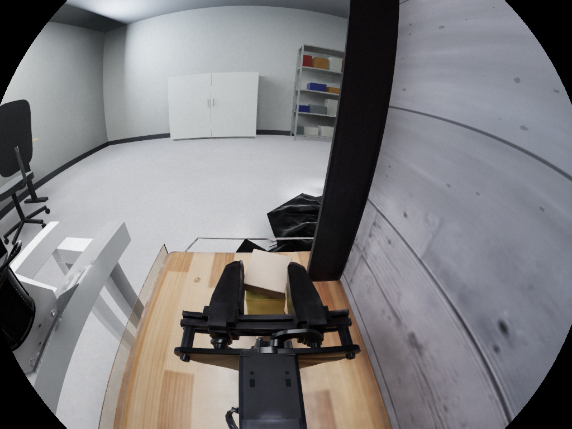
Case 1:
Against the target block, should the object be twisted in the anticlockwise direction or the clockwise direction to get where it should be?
anticlockwise
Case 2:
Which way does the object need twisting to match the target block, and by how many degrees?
Counterclockwise, 15°
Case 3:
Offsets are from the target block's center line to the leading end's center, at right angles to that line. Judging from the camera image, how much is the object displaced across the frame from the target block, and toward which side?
1.6 mm toward the right
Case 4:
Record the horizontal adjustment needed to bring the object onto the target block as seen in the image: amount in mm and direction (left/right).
1.6 mm left
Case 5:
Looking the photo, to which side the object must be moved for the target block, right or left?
Left
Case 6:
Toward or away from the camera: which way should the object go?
Toward the camera
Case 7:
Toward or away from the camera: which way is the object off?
Away from the camera
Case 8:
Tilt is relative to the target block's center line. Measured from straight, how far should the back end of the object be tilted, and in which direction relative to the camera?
17°, away from the camera
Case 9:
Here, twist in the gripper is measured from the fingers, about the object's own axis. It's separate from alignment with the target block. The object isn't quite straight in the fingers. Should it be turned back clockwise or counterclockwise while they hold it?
It should be turned back counterclockwise, 14 degrees.
